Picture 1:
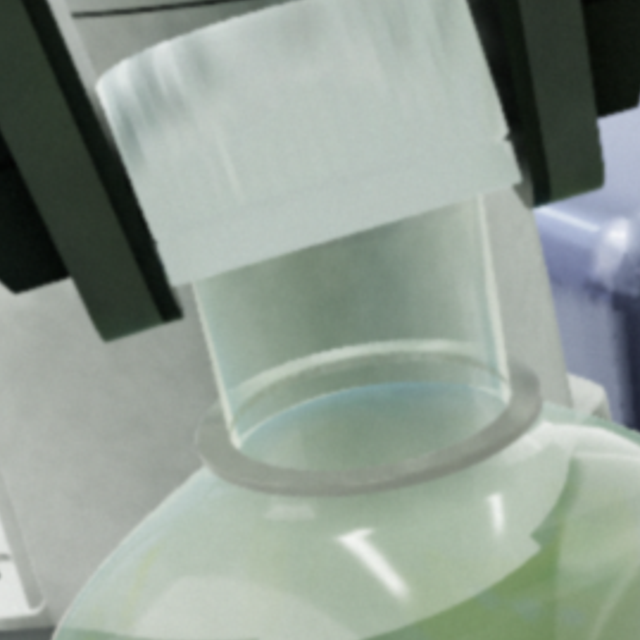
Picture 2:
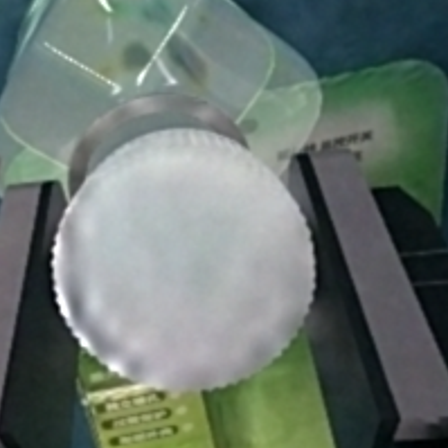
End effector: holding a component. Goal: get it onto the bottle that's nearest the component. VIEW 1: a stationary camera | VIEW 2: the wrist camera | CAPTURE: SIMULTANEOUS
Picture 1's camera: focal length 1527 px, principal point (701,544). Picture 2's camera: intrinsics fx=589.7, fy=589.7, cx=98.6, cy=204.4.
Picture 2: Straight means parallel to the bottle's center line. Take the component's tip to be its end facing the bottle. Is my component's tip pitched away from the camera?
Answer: Yes.

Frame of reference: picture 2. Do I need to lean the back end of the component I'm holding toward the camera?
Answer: No.

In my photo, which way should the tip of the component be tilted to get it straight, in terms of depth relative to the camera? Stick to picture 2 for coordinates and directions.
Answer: Toward the camera

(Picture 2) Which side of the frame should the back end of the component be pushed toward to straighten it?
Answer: Right

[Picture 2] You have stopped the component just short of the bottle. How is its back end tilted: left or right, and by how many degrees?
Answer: Left, 4°

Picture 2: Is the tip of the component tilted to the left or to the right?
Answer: The tip is tilted to the right.

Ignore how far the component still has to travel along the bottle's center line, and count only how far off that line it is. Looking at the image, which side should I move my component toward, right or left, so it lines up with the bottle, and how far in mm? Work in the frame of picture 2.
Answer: Left, 0.8 mm

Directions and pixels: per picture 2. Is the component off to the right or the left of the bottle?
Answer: It's off to the right.
